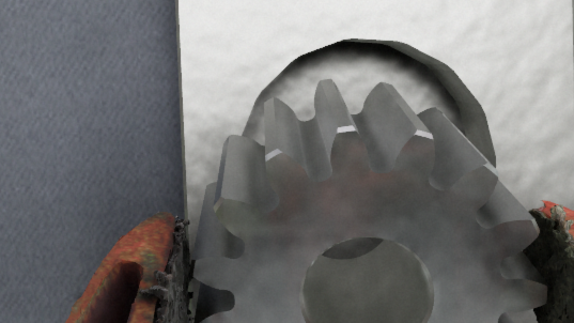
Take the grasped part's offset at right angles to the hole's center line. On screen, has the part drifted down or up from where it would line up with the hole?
Down

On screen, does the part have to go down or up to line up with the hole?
Up

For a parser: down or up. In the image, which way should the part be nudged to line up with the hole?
up

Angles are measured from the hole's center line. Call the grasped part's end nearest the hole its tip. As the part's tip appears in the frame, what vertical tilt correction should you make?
Tip tilted down

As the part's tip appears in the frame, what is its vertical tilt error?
Tip tilted up

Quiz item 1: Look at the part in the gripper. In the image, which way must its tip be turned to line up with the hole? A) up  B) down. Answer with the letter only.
B

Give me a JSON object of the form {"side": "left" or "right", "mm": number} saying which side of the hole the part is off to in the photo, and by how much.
{"side": "left", "mm": 5.5}

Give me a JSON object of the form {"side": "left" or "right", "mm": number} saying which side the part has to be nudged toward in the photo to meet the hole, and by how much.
{"side": "right", "mm": 5.5}

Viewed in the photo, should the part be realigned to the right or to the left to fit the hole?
Right
